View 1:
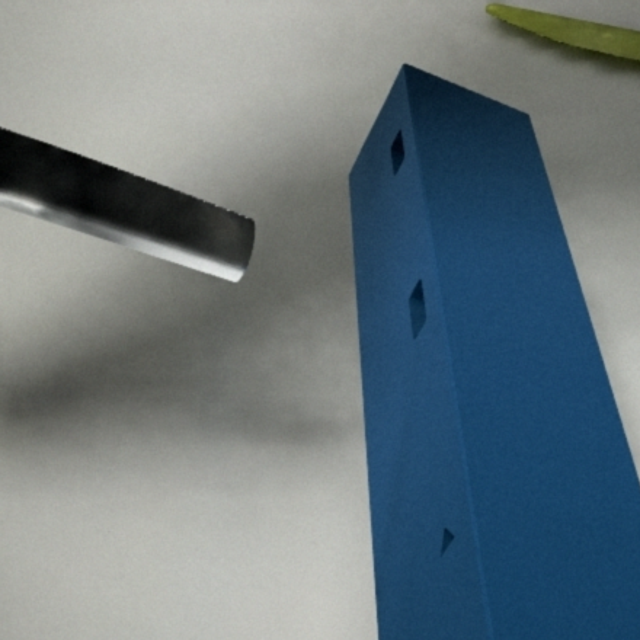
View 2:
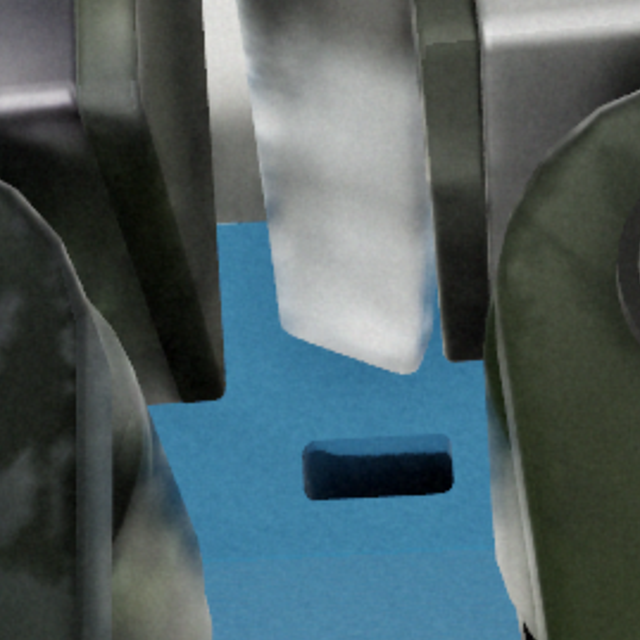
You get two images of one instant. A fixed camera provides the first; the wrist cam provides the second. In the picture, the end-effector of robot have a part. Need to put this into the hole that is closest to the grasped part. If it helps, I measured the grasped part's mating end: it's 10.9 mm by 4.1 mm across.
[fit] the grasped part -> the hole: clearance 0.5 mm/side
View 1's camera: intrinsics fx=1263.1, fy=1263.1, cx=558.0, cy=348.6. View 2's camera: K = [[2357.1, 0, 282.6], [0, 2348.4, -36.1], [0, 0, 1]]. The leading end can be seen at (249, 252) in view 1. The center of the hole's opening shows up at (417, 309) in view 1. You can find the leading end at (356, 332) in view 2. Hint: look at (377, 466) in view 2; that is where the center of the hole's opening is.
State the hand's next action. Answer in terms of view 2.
Twist the part 24 degrees anticlockwise, as seen from its tail end. Then slide it straight in.
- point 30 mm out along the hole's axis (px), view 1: (236, 249)
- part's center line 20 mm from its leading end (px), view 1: (116, 208)
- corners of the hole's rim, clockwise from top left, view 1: (420, 276), (426, 319), (413, 342), (408, 299)
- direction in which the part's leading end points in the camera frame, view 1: [0.87, 0.28, 0.39]
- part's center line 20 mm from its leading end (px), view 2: (342, 201)
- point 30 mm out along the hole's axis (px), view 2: (356, 316)
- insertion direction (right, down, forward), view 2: [0.08, 0.52, 0.85]
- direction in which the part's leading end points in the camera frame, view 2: [0.07, 0.54, 0.84]
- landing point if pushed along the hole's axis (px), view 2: (376, 471)
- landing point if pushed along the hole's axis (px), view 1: (418, 307)
